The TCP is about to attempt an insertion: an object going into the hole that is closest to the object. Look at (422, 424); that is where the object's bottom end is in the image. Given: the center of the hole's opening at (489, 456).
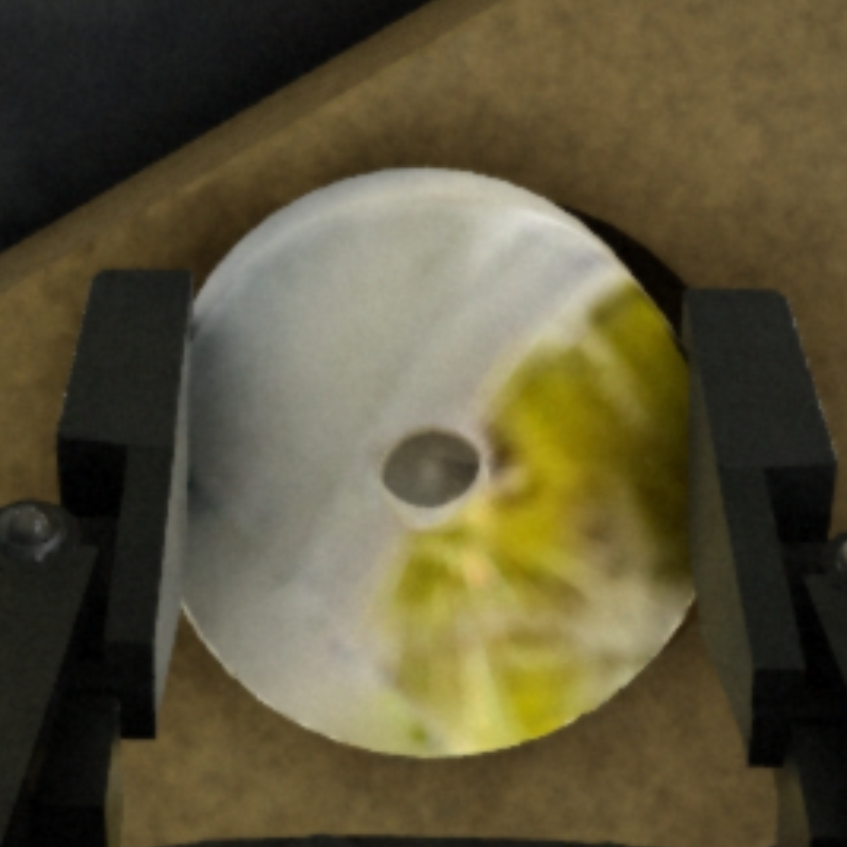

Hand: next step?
Shift the object 5.4 mm right and 2.7 mm toward the bottom of the picture. Then guide it straight in.
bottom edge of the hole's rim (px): (489, 719)
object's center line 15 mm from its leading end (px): (431, 471)
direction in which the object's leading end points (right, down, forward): [0.03, 0.00, 1.00]
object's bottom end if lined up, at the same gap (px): (490, 459)
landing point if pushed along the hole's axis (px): (422, 421)
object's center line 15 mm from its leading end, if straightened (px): (430, 475)
